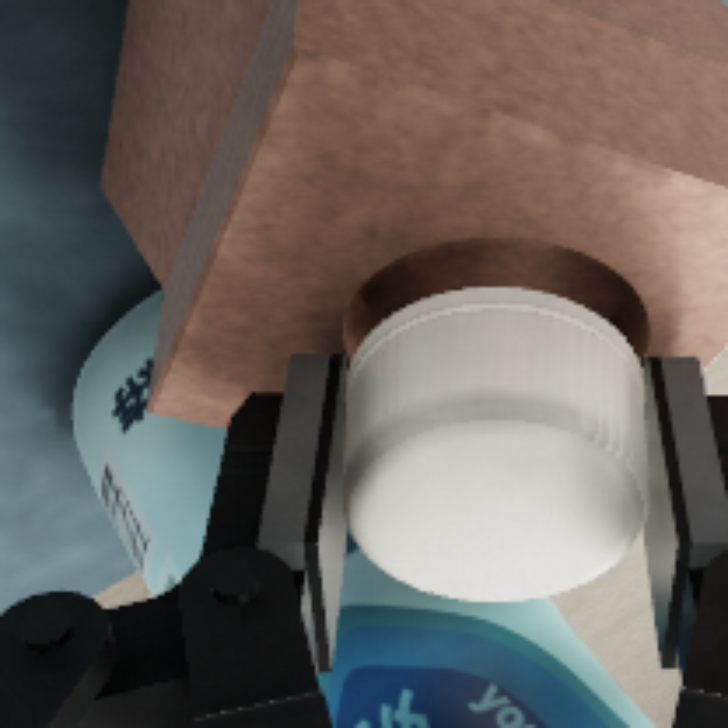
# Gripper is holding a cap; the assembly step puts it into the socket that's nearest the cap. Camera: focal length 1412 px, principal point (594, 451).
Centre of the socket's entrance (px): (497, 339)
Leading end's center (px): (496, 395)
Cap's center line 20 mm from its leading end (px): (497, 512)
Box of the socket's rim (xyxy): [342, 237, 649, 424]
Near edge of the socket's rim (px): (496, 236)
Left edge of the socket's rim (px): (343, 340)
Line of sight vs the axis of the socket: 52.5°
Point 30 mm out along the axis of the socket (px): (500, 533)
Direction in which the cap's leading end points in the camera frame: [-0.05, -0.76, 0.65]
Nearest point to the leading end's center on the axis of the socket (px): (498, 376)
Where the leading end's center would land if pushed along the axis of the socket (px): (495, 359)
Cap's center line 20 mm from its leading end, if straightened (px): (497, 524)

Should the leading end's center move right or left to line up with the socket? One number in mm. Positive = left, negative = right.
-0.3

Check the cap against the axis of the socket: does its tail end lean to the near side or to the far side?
Near side

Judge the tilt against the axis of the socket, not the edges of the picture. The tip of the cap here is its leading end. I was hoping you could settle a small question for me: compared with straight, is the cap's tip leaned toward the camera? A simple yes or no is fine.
No

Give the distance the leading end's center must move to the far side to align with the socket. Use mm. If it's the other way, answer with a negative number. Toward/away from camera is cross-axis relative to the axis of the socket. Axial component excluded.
-4.5
